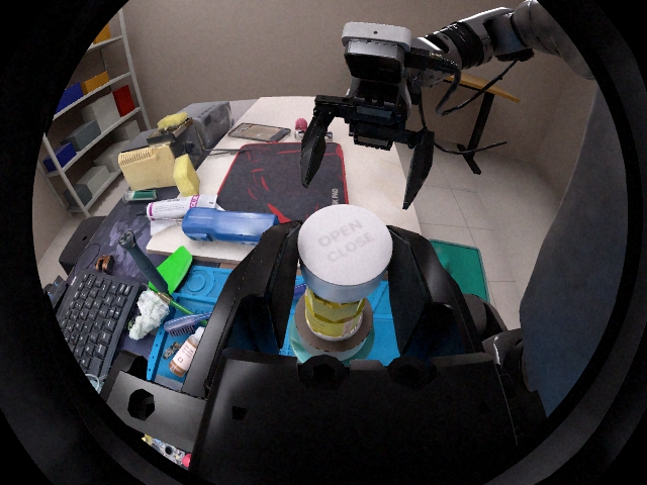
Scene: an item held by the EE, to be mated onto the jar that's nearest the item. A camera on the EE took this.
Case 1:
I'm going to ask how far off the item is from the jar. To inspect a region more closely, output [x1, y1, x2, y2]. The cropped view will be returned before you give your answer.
[270, 210, 420, 360]
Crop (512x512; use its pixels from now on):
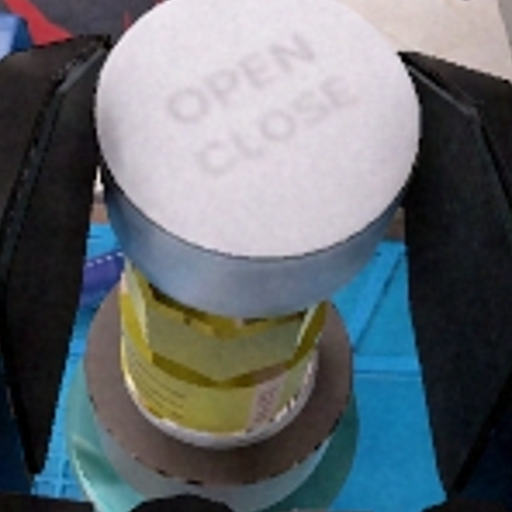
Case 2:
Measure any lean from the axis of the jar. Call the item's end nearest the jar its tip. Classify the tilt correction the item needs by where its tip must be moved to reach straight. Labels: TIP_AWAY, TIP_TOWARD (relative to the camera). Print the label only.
TIP_TOWARD
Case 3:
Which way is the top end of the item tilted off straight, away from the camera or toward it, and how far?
Toward the camera, 9 degrees
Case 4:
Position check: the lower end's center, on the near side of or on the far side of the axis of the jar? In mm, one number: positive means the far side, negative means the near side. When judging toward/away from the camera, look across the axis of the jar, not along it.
-4.2
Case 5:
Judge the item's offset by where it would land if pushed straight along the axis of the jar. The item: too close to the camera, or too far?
Too close
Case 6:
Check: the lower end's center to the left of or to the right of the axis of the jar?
right
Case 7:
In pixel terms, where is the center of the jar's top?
(229, 245)
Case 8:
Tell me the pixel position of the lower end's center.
(248, 181)
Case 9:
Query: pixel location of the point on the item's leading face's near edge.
(232, 318)
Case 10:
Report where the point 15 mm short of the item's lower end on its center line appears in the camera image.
(258, 115)
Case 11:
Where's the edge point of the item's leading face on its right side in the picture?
(390, 197)
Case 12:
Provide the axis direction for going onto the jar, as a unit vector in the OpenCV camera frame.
[-0.01, 0.65, 0.76]
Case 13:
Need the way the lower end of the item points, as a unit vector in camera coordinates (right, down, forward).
[0.00, 0.53, 0.85]
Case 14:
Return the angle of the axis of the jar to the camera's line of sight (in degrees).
32°
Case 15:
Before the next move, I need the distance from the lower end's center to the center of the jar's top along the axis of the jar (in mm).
21.7 mm
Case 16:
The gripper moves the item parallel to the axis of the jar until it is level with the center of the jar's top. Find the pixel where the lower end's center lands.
(236, 272)
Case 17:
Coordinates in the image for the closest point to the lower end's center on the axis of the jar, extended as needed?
(239, 152)
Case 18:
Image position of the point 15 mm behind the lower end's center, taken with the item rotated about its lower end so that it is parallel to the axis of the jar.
(258, 98)
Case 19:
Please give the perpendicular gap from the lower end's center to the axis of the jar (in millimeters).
4.5 mm
